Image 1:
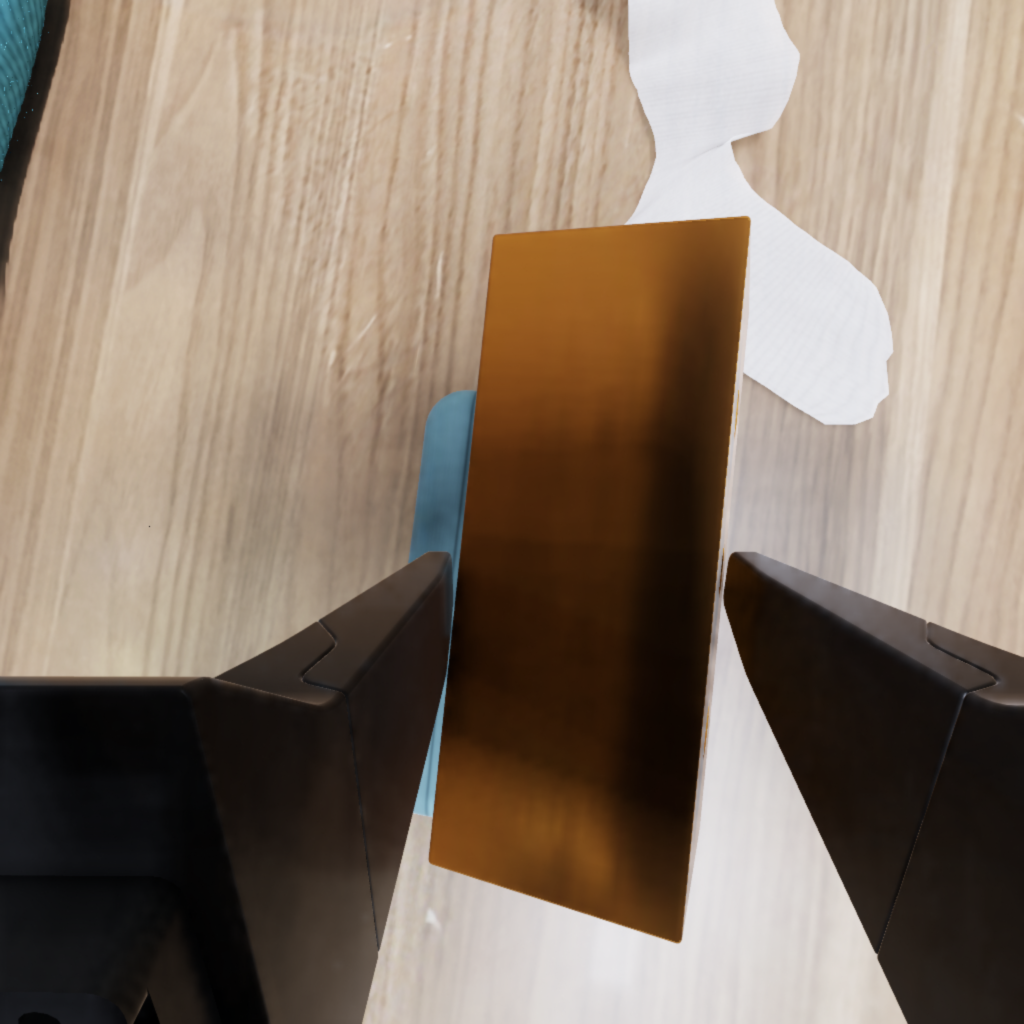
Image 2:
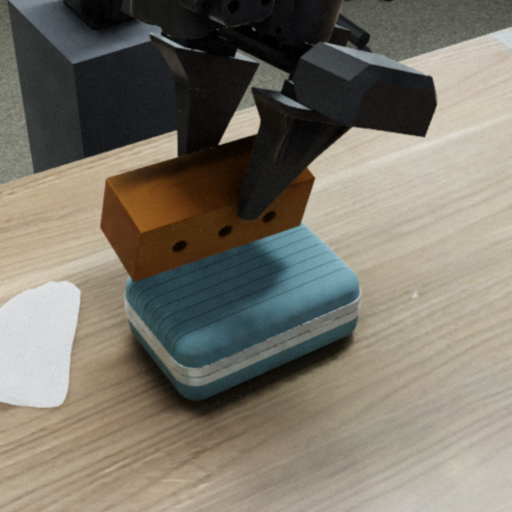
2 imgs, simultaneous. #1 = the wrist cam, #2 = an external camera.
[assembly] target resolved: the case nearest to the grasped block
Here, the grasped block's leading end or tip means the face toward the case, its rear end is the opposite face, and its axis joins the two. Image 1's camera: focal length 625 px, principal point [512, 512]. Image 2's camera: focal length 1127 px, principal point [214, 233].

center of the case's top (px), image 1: [543, 608]
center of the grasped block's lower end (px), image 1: [624, 556]
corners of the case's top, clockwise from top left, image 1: [439, 393], [702, 419], [658, 845], [384, 799]
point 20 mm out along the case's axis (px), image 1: [539, 614]
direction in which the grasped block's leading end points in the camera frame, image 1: [0.35, 0.05, 0.94]
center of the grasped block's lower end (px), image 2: [201, 227]
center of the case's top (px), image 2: [242, 274]
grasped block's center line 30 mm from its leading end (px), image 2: [210, 189]
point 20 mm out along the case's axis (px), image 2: [241, 246]
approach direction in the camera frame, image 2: [0.03, 0.79, 0.62]
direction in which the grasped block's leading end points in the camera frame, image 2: [-0.15, 0.65, 0.75]
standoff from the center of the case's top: 0.0286 m
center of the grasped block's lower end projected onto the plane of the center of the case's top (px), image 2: [203, 267]
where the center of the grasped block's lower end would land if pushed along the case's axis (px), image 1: [614, 558]
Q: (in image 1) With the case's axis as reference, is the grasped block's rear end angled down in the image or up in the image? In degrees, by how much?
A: down, 2°
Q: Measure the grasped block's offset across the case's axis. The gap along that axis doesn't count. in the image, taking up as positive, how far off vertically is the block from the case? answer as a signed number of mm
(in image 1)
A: +12.9 mm
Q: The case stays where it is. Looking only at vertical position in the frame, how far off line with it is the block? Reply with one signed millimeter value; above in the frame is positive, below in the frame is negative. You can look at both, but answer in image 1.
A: +12.9 mm
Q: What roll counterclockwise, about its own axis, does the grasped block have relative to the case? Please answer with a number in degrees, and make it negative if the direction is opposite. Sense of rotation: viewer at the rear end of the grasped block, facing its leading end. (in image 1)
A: 0
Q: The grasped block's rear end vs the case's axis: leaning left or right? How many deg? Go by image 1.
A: left, 15°
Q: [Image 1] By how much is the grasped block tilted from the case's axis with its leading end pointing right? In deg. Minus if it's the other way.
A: 15
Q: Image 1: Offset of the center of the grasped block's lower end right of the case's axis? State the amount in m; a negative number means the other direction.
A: 0.0183
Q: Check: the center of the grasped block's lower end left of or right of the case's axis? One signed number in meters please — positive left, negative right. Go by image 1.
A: -0.0183
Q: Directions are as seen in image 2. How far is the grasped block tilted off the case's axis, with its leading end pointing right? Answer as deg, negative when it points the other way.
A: -10
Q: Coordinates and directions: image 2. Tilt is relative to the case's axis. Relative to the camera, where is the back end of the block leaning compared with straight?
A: Toward the camera
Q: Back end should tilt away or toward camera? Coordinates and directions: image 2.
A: away
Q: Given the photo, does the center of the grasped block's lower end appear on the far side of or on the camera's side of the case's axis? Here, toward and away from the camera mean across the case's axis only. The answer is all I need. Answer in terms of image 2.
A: far side
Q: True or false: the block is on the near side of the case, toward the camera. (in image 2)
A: False
